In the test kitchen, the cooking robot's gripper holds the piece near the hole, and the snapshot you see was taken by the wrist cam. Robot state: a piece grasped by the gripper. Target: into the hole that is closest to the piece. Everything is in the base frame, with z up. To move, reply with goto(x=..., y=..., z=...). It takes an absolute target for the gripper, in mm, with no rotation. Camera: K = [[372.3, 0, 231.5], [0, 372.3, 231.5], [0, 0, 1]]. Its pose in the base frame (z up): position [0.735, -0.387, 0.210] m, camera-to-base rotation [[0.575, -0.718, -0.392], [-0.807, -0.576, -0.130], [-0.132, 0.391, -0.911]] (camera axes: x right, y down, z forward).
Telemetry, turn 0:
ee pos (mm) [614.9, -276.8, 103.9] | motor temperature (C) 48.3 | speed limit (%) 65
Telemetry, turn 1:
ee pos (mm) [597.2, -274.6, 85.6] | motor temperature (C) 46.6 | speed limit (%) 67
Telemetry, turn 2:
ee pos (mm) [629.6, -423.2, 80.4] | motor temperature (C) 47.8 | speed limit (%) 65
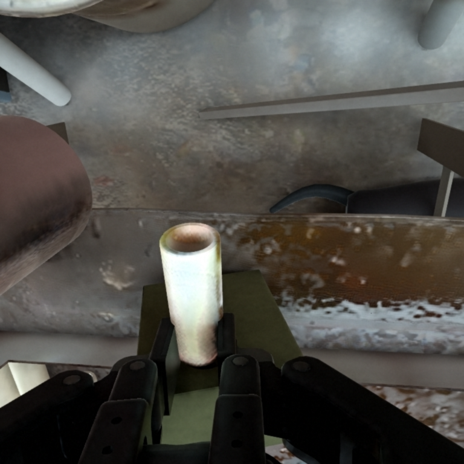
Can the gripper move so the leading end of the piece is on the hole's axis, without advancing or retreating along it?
goto(x=631.3, y=-425.3, z=79.4)
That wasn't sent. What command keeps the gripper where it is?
goto(x=629.6, y=-423.2, z=80.4)
